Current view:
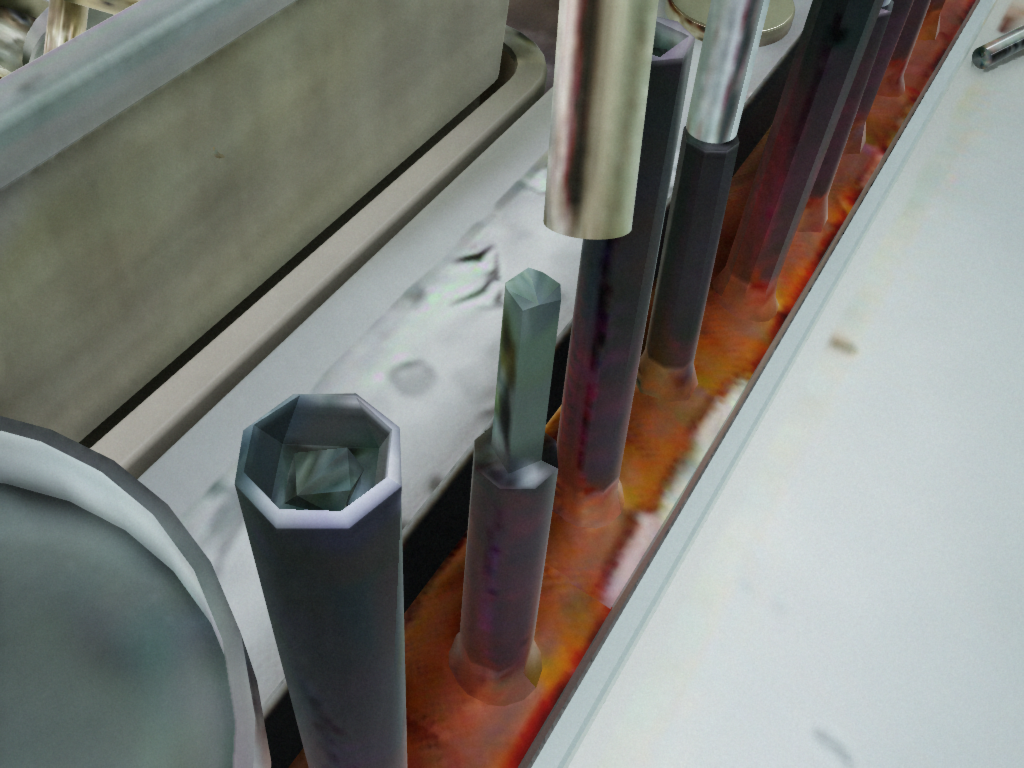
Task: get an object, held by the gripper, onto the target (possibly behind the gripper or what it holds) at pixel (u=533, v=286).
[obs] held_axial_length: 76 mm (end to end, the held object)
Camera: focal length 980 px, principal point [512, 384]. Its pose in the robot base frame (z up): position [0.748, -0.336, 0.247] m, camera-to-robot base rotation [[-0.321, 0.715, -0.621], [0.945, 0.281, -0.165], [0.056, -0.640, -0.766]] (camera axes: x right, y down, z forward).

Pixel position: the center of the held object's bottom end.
[587, 224]

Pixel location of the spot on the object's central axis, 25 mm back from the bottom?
[605, 37]

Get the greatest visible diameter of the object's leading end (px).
88 px

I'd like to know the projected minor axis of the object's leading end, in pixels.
28 px

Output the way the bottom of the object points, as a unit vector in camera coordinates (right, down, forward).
[-0.06, 0.88, 0.47]

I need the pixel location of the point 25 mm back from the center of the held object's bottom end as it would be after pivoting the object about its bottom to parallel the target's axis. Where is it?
[611, 65]

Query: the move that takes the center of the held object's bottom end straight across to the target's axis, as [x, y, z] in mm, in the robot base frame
[2.0, -6.3, 0.0]

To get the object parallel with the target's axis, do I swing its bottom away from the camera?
yes

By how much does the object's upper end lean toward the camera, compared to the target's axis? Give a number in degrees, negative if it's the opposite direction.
-22

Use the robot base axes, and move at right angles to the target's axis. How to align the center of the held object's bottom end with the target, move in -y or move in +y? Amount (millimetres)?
-y, 6.3 mm

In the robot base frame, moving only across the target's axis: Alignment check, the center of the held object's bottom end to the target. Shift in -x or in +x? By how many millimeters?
+x, 2.0 mm

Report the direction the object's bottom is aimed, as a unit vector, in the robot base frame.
[0.36, 0.12, -0.93]

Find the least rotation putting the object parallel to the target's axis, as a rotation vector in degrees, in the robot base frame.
[-7, 21, 0]
